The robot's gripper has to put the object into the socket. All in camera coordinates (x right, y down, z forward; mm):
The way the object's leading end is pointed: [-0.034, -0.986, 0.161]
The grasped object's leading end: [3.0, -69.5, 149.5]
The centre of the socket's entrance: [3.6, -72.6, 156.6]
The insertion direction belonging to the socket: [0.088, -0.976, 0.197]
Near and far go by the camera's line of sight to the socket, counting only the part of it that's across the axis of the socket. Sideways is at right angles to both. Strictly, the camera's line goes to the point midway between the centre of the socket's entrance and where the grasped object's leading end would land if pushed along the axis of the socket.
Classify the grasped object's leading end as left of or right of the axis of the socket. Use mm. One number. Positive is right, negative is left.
0
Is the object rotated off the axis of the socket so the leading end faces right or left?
left
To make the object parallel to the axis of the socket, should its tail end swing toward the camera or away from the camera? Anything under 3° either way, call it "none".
none
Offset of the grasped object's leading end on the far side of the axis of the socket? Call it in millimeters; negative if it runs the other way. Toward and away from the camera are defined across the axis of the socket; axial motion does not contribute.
-6
